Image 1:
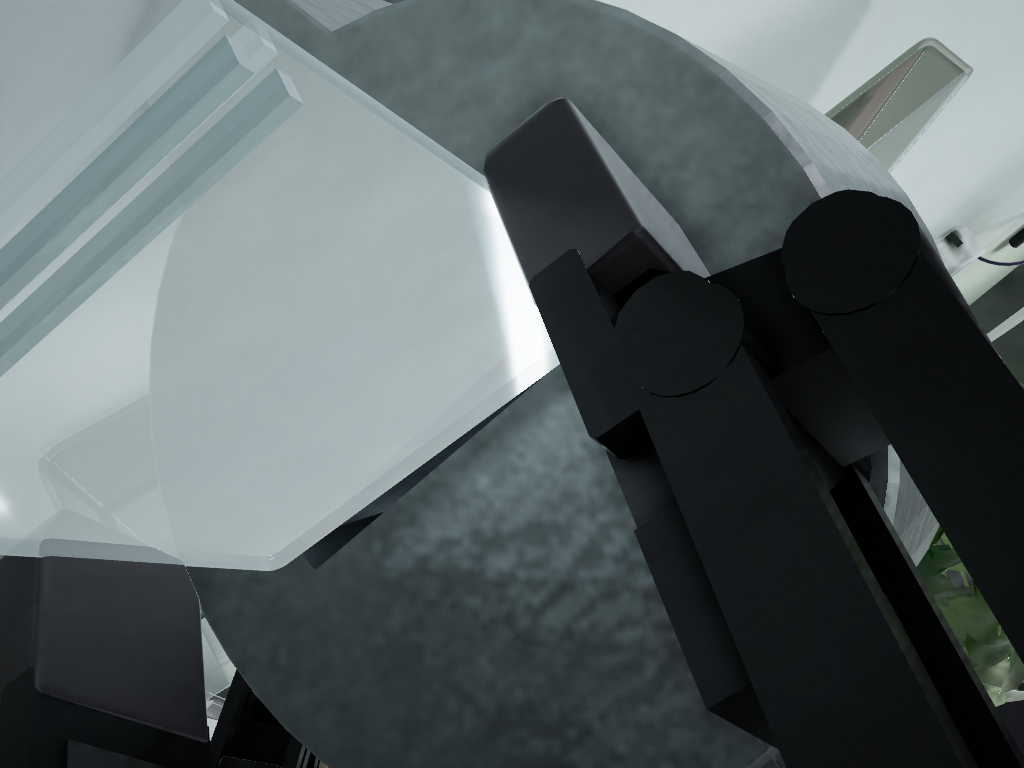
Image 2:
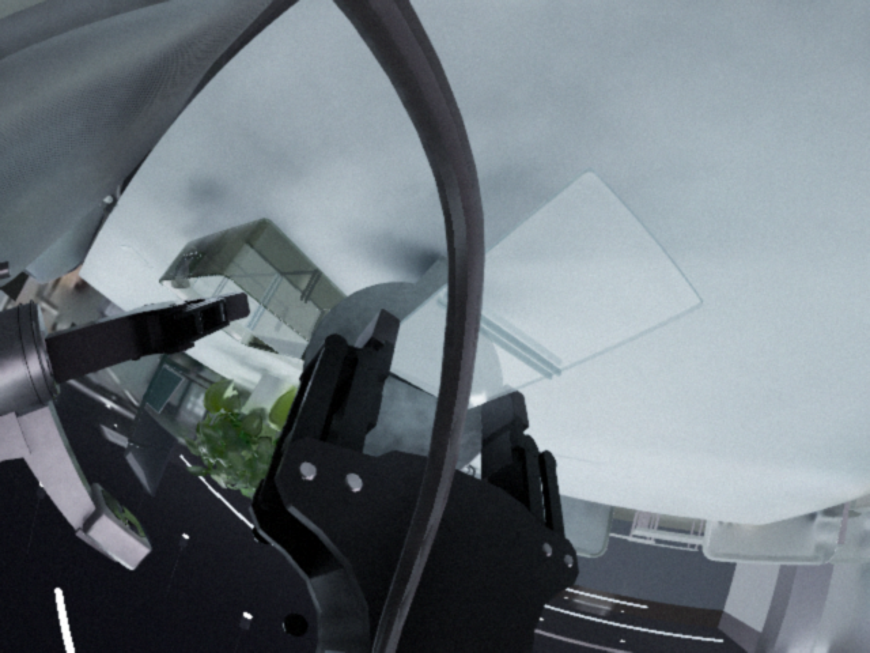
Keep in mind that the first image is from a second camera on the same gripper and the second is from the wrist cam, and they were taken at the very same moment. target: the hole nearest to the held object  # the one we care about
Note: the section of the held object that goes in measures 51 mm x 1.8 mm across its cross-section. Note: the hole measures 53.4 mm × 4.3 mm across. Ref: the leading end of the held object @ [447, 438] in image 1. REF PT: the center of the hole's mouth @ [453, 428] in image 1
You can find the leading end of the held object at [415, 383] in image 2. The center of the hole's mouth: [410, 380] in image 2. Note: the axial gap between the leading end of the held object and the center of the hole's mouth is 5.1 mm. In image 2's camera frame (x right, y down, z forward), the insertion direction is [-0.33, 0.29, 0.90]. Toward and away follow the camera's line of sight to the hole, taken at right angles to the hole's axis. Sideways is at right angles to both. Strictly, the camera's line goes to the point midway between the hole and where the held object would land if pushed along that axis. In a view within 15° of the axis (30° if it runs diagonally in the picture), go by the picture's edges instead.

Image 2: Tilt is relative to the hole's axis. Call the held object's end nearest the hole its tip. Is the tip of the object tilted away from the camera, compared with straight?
No
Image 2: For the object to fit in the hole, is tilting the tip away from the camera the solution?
Yes
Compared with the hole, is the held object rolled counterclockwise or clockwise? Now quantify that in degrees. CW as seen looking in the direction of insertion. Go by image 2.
Clockwise, 1°
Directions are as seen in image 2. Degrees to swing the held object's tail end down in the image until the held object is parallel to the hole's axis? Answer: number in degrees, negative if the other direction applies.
0
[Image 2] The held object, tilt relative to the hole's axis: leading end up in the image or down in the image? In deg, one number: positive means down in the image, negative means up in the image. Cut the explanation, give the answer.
0
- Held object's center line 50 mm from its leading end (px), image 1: [44, 327]
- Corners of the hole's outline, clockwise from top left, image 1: [295, 541], [620, 255], [645, 289], [314, 571]
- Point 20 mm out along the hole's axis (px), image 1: [339, 454]
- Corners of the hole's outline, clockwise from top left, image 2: [356, 349], [464, 400], [461, 408], [352, 358]
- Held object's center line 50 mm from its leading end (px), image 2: [494, 340]
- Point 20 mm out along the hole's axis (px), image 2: [424, 372]
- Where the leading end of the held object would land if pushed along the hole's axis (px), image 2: [412, 385]
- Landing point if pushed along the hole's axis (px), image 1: [473, 431]
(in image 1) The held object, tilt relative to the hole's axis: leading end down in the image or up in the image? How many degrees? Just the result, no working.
Down, 15°
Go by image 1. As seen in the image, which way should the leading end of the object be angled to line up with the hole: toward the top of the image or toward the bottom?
top
